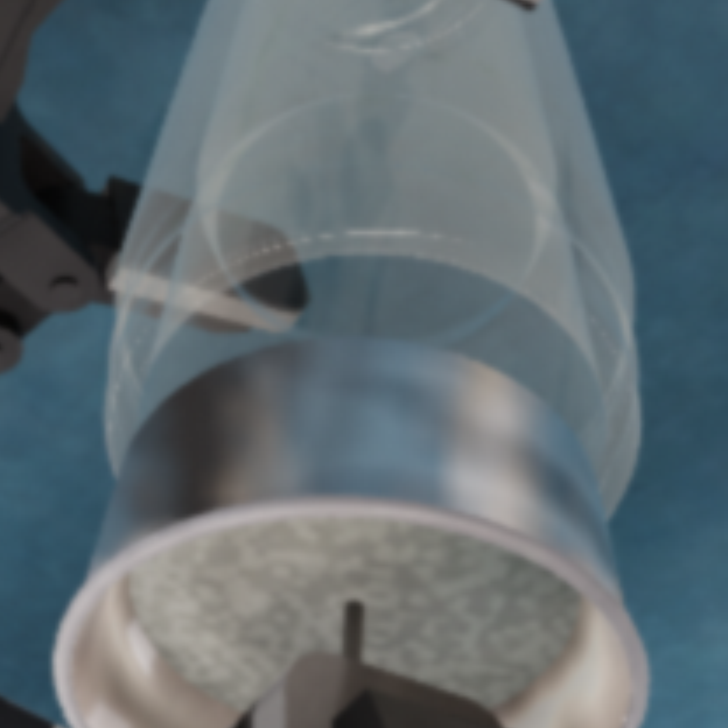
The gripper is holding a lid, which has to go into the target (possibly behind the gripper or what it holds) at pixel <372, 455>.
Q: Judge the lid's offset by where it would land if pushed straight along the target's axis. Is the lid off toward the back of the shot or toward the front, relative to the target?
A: Toward the front

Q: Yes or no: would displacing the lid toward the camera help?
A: No

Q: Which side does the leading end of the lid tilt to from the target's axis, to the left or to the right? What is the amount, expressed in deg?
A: 0°

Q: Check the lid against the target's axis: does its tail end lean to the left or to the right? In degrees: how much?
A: 0°

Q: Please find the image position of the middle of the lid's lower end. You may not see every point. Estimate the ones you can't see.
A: [357, 532]

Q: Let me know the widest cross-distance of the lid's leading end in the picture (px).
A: 486 px

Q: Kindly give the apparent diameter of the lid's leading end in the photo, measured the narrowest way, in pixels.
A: 342 px

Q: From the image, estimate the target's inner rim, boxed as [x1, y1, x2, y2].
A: [137, 259, 608, 608]

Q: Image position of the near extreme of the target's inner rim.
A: [381, 254]

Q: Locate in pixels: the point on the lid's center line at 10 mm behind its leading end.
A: [354, 610]

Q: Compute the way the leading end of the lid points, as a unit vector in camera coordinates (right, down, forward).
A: [0.01, -0.61, 0.79]

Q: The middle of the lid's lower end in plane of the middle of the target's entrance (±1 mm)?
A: No

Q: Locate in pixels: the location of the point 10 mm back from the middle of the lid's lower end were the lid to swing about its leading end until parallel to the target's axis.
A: [354, 610]

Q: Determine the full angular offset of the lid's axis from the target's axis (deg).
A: 0°
